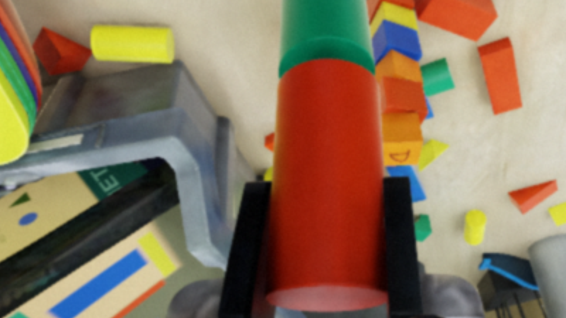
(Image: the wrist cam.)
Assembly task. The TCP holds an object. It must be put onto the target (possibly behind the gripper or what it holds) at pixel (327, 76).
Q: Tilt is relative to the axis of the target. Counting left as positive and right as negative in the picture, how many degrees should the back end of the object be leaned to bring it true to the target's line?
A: -3°

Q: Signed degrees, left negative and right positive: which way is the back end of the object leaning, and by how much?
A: -3°

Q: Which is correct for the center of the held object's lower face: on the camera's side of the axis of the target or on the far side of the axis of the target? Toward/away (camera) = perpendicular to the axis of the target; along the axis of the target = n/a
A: camera's side

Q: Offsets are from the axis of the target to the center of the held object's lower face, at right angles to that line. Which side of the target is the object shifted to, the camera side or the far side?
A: The camera side, 2 mm.
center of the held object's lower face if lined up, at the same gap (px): (328, 95)
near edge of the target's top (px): (325, 36)
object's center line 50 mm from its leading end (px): (328, 259)
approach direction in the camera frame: [-0.06, -0.81, 0.59]

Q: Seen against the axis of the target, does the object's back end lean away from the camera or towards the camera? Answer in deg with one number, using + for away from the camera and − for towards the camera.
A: 8

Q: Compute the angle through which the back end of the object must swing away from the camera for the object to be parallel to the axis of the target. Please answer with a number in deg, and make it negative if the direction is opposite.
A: -8
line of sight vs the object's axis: 54 degrees
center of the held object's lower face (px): (328, 90)
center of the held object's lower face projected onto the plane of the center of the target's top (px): (327, 71)
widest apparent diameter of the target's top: 97 px
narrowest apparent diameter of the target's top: 71 px
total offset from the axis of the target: 2 mm
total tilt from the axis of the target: 9 degrees
